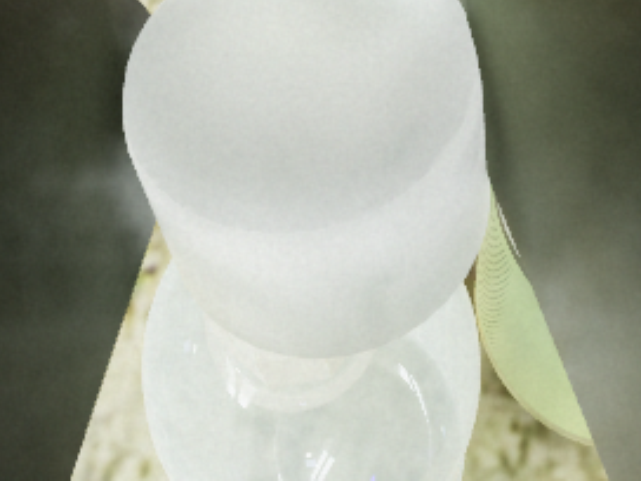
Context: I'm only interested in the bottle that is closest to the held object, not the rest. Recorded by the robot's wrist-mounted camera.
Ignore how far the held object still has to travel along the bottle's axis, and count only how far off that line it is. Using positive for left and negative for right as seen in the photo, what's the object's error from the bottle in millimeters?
-11 mm
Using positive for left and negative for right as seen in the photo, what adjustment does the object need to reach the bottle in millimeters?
+11 mm
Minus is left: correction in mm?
-11 mm
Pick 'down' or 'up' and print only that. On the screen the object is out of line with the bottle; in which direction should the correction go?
up
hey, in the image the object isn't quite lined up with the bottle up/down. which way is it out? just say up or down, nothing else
down
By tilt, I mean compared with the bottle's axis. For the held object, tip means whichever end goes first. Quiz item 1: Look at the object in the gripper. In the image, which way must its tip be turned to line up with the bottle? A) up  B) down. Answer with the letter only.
A
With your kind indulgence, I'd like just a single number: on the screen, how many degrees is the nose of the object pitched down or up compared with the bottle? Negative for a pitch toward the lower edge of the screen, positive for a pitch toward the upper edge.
-10°
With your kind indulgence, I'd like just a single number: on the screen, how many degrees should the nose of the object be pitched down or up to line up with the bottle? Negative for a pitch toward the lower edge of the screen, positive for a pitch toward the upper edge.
+10°
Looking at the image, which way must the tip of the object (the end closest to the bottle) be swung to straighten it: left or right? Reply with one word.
left
